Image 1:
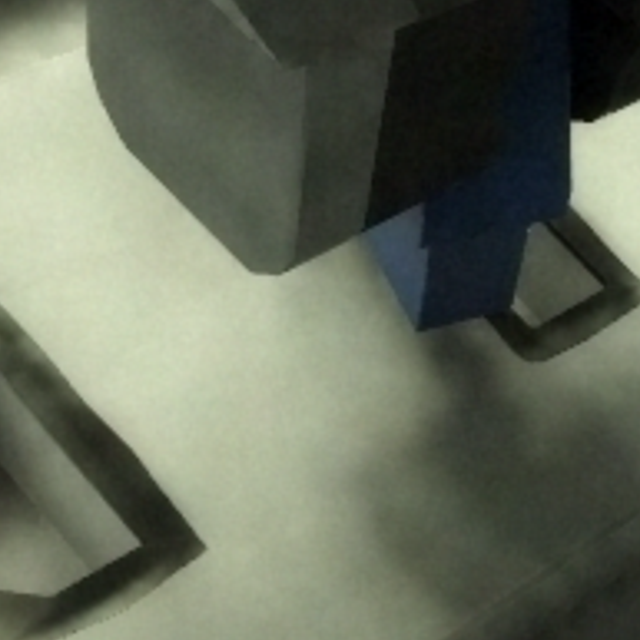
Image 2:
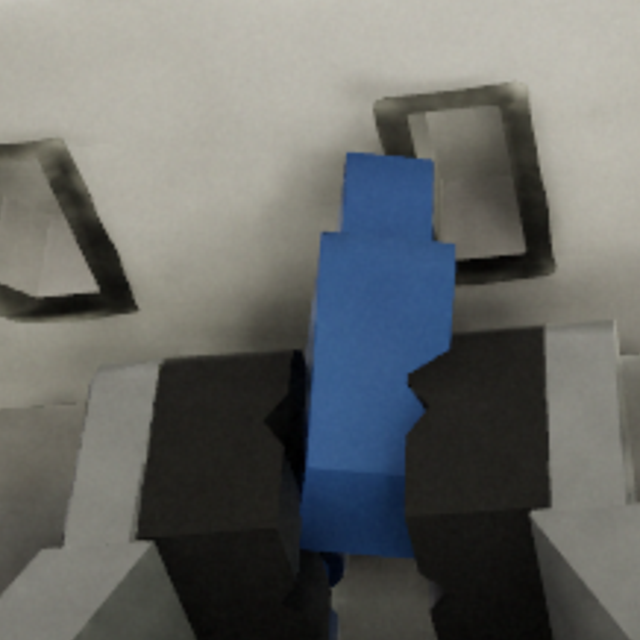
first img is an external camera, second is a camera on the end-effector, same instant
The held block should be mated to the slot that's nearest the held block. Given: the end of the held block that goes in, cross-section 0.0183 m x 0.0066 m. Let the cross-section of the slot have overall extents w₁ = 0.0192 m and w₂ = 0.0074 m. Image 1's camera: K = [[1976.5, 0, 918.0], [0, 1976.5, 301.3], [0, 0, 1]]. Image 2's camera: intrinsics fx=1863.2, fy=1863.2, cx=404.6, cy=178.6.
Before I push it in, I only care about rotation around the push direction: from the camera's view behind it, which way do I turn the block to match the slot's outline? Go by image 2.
Counterclockwise
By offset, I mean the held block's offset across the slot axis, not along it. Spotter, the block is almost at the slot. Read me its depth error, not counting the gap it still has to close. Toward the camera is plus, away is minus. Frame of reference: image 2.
-1.2 mm
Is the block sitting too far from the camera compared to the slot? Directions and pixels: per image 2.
Yes
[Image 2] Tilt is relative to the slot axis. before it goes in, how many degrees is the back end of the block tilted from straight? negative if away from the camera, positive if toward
+4°
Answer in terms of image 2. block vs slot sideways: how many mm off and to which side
7.2 mm, left
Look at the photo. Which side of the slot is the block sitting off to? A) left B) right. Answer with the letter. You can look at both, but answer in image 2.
A
